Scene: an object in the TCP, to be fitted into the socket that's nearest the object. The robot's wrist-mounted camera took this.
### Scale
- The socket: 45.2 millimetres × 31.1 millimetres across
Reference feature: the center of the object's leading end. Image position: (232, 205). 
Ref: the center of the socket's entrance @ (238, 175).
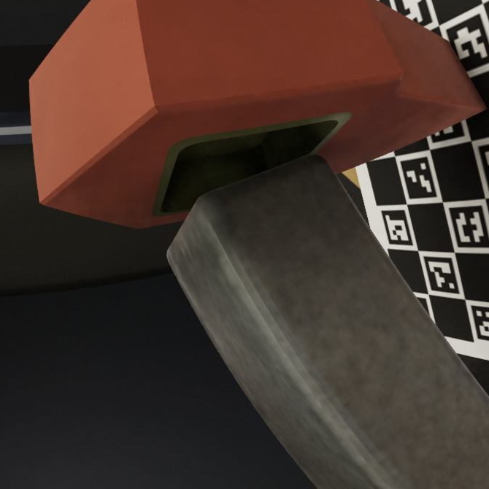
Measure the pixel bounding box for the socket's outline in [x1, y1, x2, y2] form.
[158, 116, 345, 215]
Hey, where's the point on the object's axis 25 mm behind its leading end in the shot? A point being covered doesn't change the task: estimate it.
(291, 307)
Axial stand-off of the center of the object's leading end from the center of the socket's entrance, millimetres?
5.3 mm
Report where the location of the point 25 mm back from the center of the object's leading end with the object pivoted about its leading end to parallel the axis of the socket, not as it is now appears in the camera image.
(273, 315)
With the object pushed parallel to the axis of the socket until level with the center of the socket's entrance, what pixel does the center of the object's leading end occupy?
(224, 182)
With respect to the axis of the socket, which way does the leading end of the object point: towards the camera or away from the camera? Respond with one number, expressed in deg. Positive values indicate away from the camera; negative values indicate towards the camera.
-1
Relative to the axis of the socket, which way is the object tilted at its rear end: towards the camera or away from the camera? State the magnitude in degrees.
1° away
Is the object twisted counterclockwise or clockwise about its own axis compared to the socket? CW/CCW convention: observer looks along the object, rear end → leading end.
clockwise
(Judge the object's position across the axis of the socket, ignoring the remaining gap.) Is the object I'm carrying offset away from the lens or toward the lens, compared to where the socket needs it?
It's offset away from the lens.
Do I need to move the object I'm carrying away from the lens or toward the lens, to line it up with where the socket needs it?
I need to move it toward the lens.
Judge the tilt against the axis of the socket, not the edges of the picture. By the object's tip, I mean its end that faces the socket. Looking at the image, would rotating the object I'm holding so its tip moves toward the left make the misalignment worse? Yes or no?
Yes
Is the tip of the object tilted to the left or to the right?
The tip is tilted to the left.
